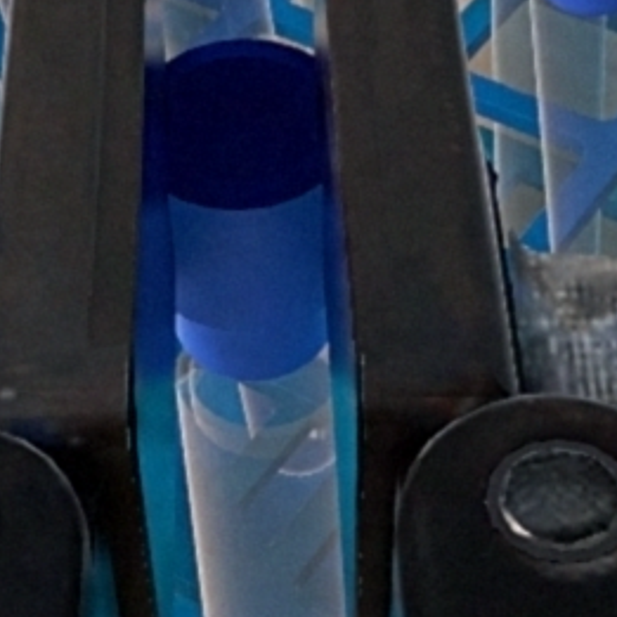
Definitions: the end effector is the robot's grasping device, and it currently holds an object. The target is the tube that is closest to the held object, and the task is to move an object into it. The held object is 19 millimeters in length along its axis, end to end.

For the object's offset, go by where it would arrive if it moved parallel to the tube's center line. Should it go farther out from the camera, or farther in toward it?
Farther out from the camera, 2.7 mm.

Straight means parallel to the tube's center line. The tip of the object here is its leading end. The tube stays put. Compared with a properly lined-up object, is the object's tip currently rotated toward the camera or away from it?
The tip is rotated 6° away from the camera.

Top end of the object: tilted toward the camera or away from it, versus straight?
Toward

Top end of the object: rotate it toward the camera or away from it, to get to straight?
Away
